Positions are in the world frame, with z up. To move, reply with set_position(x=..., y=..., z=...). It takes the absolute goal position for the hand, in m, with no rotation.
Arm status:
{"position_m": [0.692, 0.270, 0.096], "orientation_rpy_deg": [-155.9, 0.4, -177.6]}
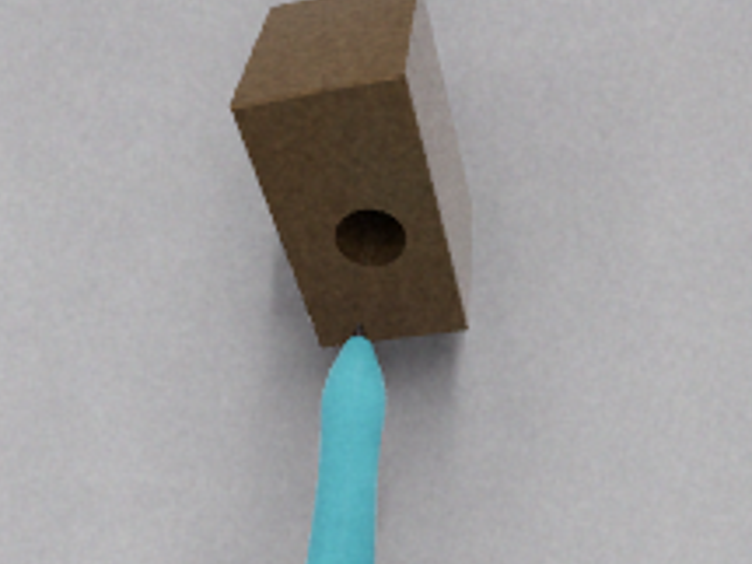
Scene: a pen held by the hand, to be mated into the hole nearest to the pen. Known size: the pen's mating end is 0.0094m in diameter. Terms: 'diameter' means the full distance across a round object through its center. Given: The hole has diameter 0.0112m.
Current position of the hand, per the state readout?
[0.692, 0.270, 0.096]
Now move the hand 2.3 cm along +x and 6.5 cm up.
set_position(x=0.715, y=0.270, z=0.161)
